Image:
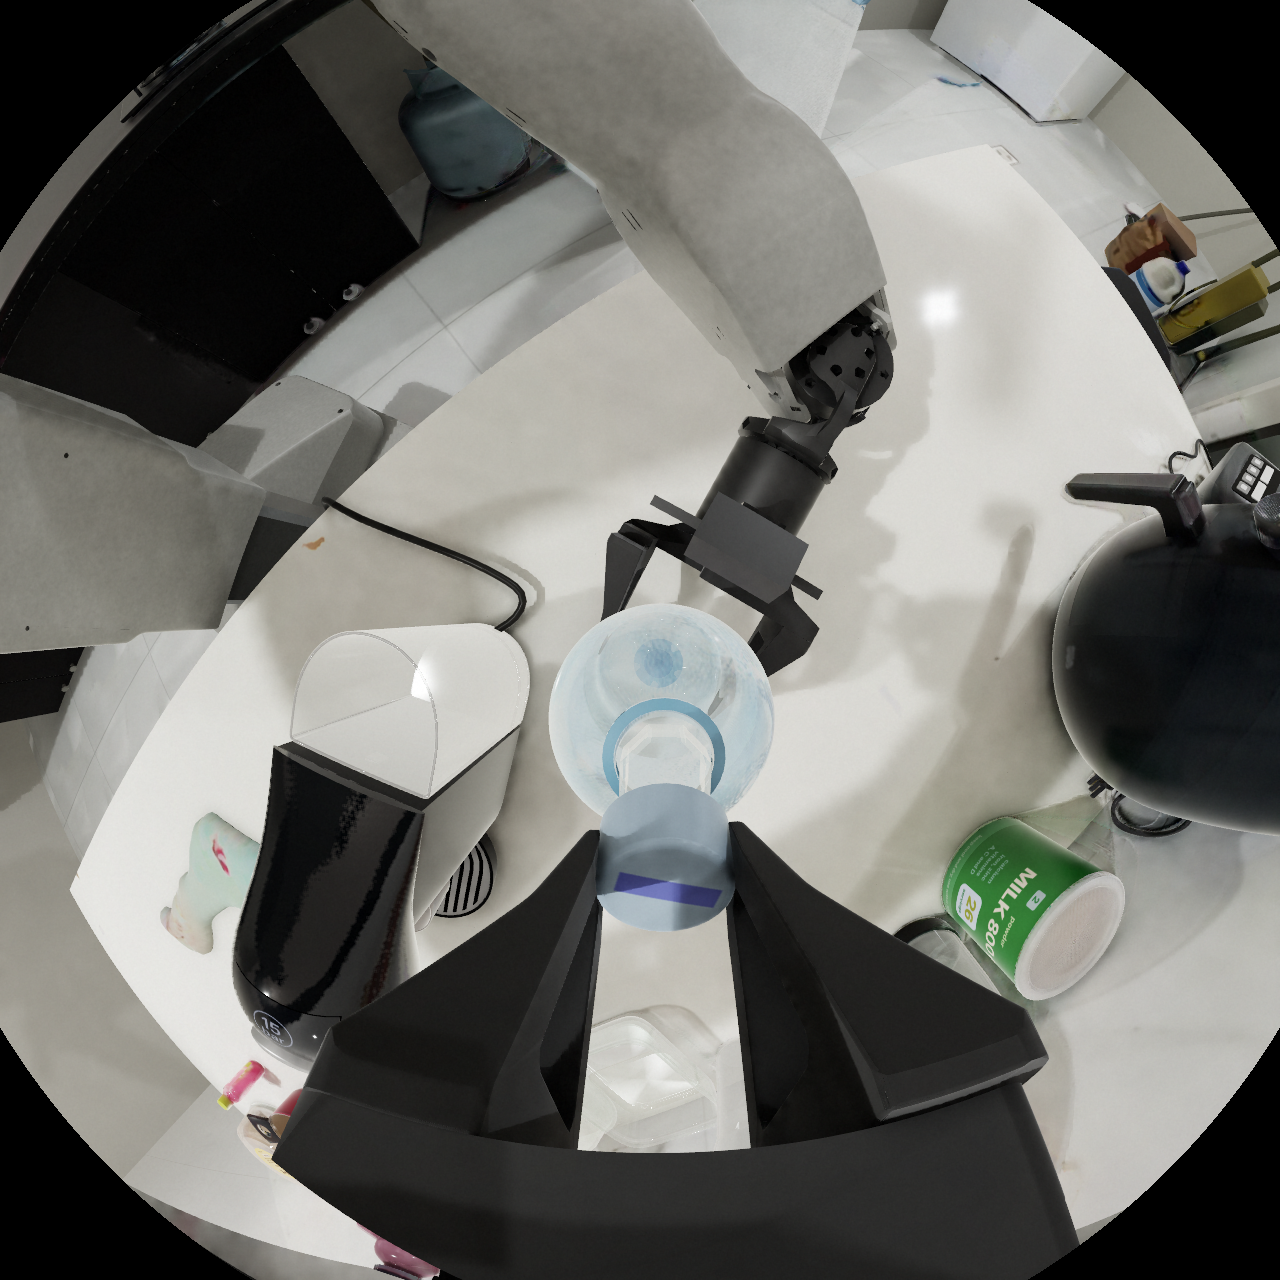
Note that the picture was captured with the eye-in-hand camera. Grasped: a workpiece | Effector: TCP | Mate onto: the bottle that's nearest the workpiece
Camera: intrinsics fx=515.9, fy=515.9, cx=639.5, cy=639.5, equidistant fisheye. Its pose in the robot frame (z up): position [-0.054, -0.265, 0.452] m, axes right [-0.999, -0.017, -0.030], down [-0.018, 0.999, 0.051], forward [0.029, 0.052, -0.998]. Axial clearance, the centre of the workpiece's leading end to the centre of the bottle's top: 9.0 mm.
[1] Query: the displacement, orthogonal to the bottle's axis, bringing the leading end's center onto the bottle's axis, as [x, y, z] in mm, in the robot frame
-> [0.0, -9.6, 0.0]
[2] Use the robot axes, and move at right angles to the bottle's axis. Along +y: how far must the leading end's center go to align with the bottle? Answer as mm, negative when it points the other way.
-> -10
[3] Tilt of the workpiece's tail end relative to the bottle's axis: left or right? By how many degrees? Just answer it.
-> 1 degree left
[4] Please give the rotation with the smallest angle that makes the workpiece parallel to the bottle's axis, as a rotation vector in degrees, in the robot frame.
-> [17, 0, 0]
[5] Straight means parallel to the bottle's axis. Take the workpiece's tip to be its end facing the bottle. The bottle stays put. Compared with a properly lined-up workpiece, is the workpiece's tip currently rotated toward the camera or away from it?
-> The tip is rotated 17° toward the camera.
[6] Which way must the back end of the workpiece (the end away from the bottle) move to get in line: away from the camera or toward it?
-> Toward it
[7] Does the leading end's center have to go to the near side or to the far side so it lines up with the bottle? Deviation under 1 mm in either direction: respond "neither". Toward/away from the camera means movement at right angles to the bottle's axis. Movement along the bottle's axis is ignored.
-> Near side
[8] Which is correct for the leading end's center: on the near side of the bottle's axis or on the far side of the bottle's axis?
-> Far side
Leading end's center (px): (664, 834)
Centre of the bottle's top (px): (665, 781)
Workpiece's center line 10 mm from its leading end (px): (665, 866)
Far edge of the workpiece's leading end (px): (666, 878)
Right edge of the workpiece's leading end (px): (729, 831)
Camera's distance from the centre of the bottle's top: 12.0 cm
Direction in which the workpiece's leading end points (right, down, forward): [0.03, -0.35, 0.94]
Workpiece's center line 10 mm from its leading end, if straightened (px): (665, 854)
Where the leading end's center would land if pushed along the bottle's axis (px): (664, 819)
